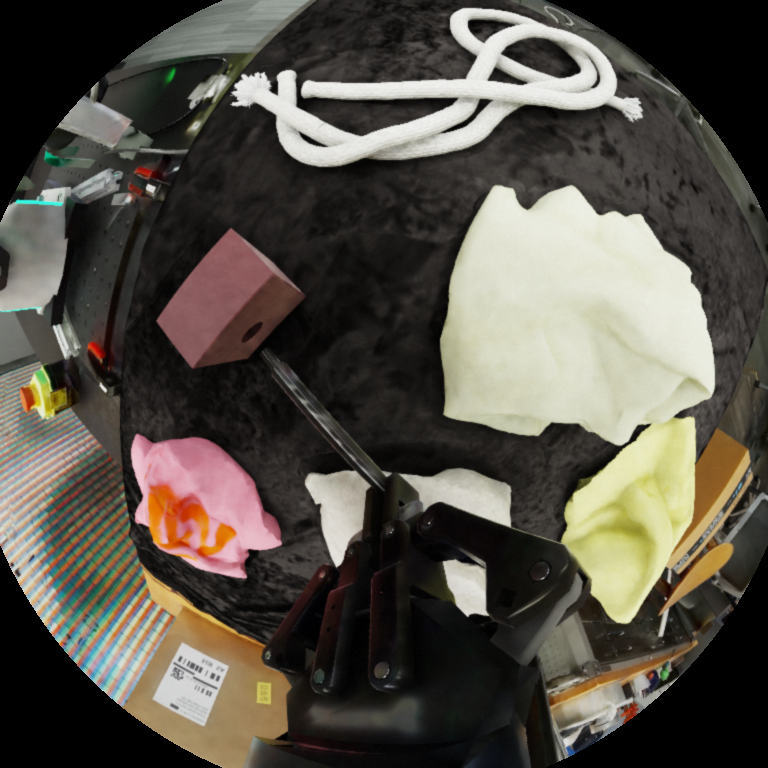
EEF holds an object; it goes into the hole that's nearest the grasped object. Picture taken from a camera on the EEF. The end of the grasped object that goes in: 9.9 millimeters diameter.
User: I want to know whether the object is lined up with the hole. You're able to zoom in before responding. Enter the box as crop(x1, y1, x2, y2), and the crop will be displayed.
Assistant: crop(220, 310, 320, 410)
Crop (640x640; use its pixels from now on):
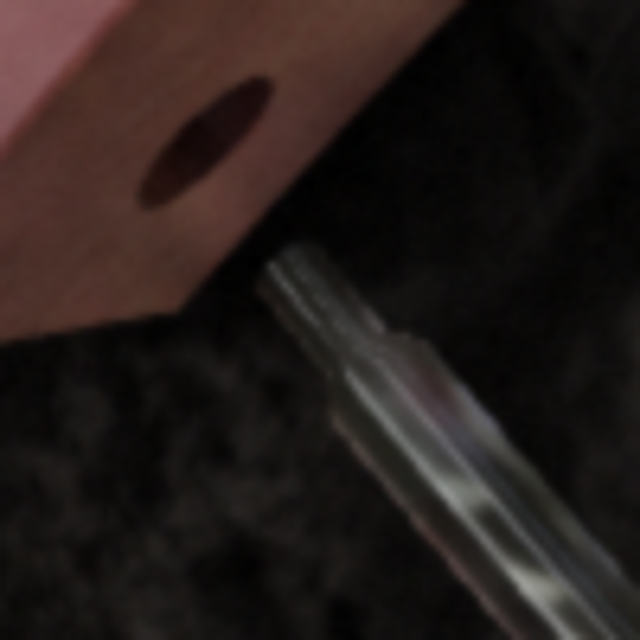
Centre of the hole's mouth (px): [205, 142]
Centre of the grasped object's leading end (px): [285, 264]
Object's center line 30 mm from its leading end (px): [511, 539]
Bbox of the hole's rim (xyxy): [136, 75, 274, 209]
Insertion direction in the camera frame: [-0.69, -0.71, -0.15]
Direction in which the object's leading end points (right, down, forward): [-0.66, -0.75, -0.03]
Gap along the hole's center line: 13 mm
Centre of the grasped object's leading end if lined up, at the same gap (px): [305, 251]
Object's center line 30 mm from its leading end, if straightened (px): [532, 524]
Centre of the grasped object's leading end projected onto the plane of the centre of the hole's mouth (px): [185, 154]
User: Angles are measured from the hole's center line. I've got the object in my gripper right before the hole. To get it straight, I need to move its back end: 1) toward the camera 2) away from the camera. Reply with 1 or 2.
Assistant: 2
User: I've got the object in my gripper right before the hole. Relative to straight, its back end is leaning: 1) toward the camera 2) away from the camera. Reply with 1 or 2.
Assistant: 1
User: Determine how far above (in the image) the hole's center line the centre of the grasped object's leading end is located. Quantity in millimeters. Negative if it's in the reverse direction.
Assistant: -2
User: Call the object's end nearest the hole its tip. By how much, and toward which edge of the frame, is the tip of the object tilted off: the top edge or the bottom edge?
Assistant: 4° toward the top edge
